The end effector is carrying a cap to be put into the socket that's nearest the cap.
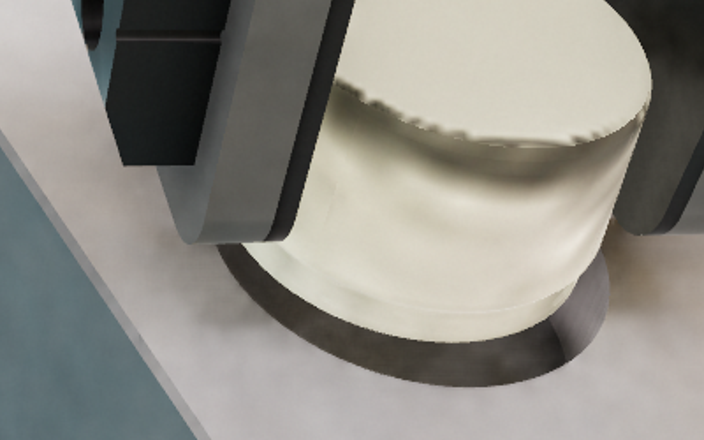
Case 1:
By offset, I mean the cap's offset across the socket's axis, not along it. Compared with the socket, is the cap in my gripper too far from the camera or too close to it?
It's too far from the camera.

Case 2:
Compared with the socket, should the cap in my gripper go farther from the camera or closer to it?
It should go closer to the camera.

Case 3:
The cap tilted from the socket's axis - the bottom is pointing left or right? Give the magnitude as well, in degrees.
1° right

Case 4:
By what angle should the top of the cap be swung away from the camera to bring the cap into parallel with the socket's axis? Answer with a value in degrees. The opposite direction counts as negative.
0

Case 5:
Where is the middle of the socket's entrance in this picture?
[412, 236]

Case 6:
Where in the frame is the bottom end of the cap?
[402, 214]

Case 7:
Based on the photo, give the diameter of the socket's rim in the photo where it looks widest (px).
416

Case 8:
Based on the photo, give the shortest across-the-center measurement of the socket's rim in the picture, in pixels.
254

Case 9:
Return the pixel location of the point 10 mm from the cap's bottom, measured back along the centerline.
[434, 116]

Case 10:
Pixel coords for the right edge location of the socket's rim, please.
[608, 304]

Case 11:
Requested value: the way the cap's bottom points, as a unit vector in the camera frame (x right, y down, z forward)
[-0.24, 0.78, 0.57]

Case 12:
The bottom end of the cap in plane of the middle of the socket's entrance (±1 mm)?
Yes

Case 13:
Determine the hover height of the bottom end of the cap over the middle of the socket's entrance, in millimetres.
0.6

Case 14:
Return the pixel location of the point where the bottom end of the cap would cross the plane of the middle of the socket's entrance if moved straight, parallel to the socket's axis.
[400, 219]

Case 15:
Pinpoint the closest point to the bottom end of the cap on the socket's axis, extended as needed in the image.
[413, 231]
